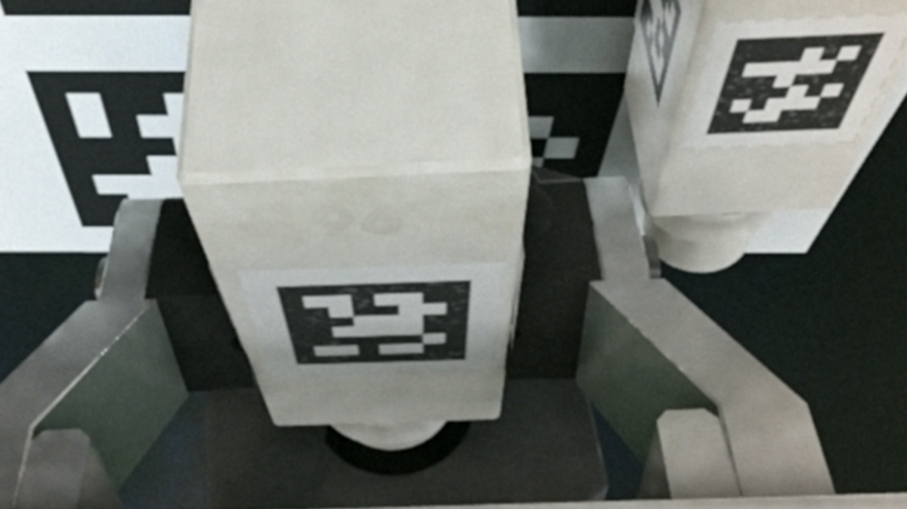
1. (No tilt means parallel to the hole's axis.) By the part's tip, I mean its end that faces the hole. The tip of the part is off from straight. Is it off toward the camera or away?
away
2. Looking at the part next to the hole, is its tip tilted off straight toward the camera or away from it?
Its tip is tilted off away from the camera.
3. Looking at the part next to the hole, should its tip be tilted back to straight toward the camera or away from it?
Its tip should be tilted back toward the camera.
